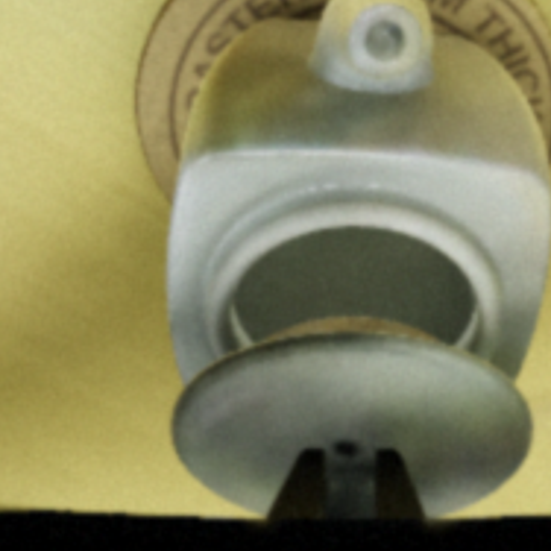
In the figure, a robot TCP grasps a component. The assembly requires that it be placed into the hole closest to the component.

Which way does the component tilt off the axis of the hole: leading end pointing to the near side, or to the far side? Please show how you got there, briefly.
If it were straight, the component would be seen about 46° from end-on
It's seen about 56° from end-on
Its tail end leans 56 - 46 = 10° to the far side, so its leading end points to the near side
So: Near side
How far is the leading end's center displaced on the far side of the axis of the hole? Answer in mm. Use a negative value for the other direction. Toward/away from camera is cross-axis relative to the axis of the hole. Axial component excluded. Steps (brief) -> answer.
Leading end at (352, 384), hole at (355, 330)
Gap along the axis ≈ 5.9 mm
Pushed straight in, it lands at (352, 359)
Its miss has a component of 29.2 px to the far side
Scale that way ≈ 4.45 px/mm
Offset = 29.2 / 4.45 = 6.6 mm
So: 6.6
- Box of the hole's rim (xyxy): [228, 229, 482, 415]
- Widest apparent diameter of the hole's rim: 254 px
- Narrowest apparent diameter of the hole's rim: 186 px
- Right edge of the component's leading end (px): (466, 384)
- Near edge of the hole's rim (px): (355, 227)
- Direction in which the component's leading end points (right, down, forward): [0.02, -0.66, 0.75]
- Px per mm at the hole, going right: 6.2
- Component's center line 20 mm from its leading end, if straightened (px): (351, 481)
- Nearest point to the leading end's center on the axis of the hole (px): (354, 355)
